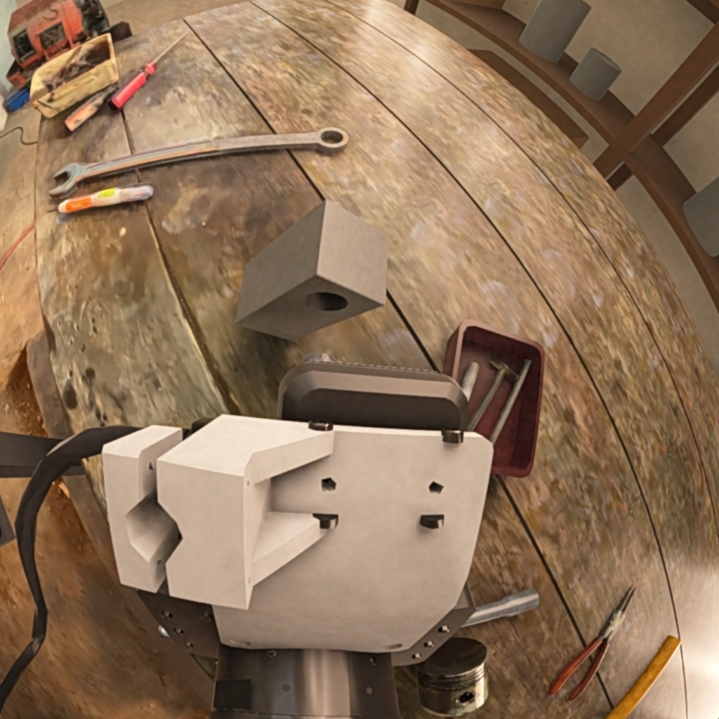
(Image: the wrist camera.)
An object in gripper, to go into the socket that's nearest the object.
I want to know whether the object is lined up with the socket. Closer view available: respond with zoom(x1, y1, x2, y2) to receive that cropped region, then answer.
zoom(270, 280, 390, 400)
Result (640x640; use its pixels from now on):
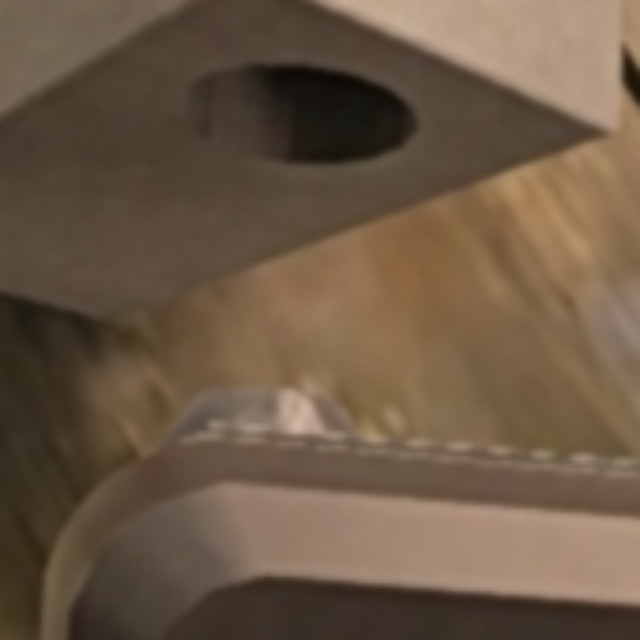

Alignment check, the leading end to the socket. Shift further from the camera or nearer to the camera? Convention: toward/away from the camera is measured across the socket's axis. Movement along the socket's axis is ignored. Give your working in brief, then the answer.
Leading end at (273, 399), socket at (296, 117)
Gap along the axis ≈ 28.6 mm
Pushed straight in, it lands at (296, 142)
Its miss has a component of 24.8 px further from the camera
Scale that way ≈ 3.85 px/mm
Offset = 24.8 / 3.85 = 6.4 mm
=> nearer

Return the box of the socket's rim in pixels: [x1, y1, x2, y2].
[177, 63, 417, 164]

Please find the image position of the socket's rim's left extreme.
(174, 106)

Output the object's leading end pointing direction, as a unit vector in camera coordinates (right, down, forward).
[0.08, -0.96, 0.26]

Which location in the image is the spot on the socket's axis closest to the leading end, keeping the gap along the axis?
(272, 382)

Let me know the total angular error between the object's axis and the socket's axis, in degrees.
1
